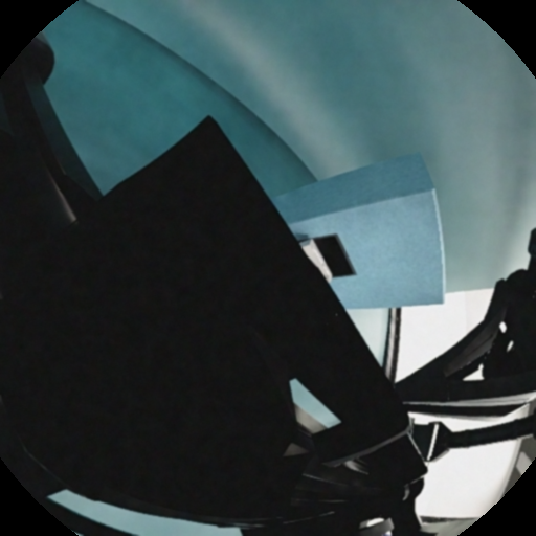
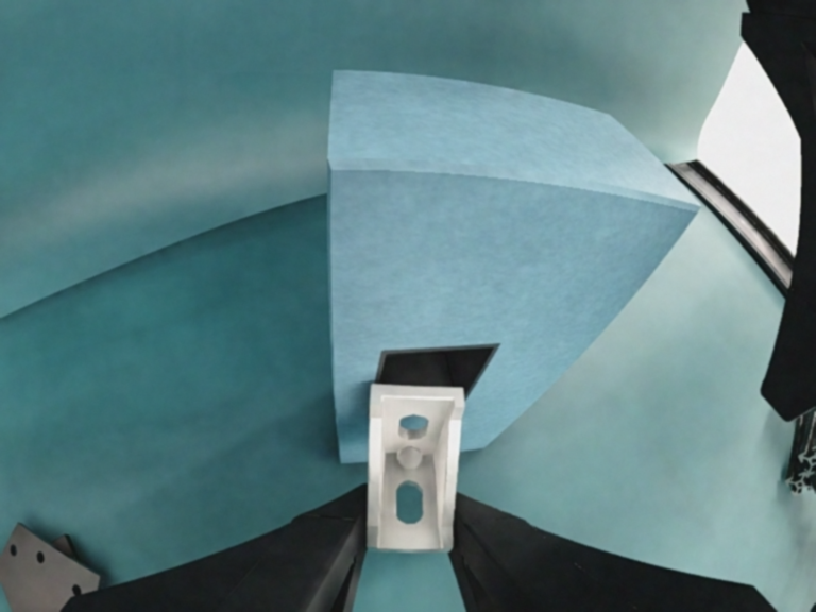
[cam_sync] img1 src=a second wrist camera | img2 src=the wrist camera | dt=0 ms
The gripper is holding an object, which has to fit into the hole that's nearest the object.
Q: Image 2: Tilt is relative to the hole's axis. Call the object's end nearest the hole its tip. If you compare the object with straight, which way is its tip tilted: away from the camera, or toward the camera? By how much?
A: Away from the camera, 13 degrees

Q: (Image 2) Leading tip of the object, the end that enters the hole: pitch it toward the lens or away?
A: Toward the lens

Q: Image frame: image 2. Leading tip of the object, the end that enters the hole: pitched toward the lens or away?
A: Away

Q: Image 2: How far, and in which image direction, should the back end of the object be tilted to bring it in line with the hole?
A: 7° to the right

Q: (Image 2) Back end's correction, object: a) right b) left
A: a

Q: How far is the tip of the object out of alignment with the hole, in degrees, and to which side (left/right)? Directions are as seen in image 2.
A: 7 degrees, right

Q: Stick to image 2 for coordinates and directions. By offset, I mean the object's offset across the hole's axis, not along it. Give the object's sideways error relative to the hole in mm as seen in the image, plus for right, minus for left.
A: -4.8 mm

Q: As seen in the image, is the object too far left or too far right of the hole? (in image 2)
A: Too far left

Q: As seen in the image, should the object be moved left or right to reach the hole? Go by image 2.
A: Right

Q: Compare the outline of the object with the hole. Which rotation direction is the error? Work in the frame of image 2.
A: Counterclockwise

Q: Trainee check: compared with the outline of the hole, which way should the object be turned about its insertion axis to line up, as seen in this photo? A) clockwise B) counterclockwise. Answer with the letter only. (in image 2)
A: A

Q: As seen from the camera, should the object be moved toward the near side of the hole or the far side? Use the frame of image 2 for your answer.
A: near

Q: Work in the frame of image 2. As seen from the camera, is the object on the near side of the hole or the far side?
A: far

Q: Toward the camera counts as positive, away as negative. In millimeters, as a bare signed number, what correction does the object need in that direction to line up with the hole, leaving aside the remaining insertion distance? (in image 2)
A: 4.4
